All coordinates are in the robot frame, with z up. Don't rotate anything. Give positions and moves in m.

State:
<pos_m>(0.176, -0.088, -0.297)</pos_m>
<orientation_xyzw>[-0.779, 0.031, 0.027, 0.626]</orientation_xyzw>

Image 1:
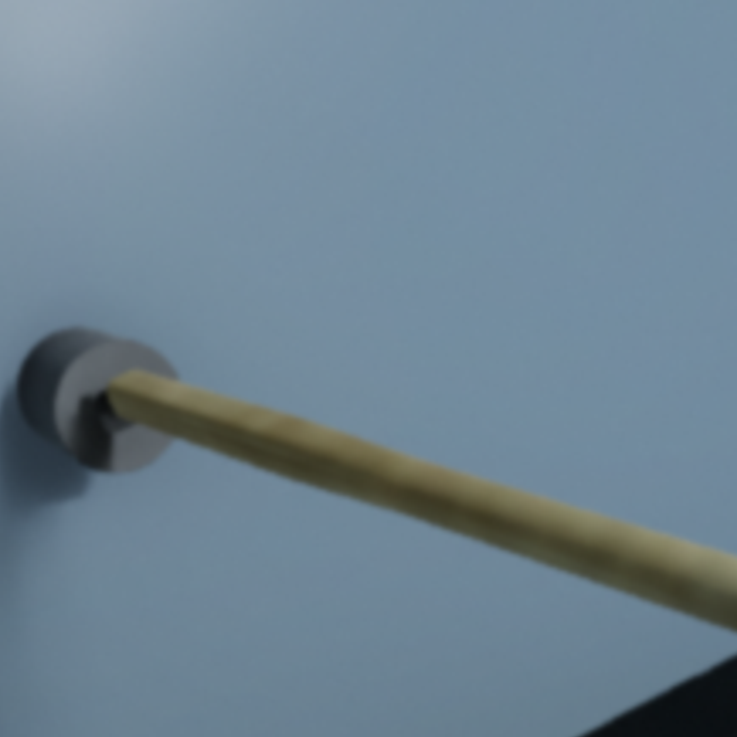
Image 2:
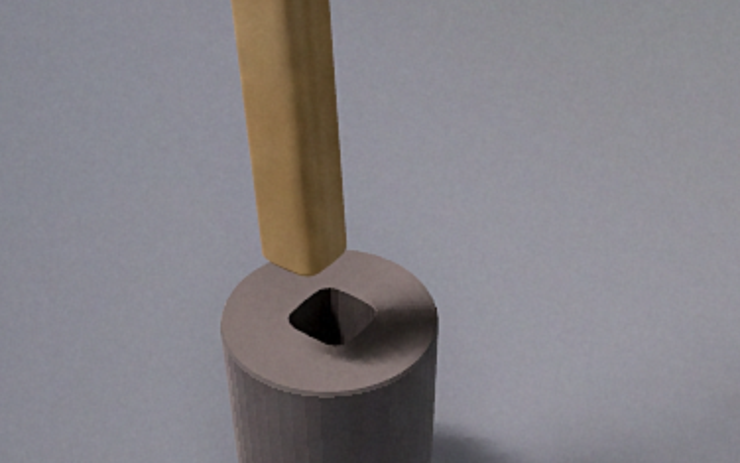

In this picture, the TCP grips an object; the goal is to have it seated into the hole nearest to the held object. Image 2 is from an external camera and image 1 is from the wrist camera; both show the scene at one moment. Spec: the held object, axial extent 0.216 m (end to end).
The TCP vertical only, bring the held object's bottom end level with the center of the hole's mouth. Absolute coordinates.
(0.176, -0.088, -0.309)
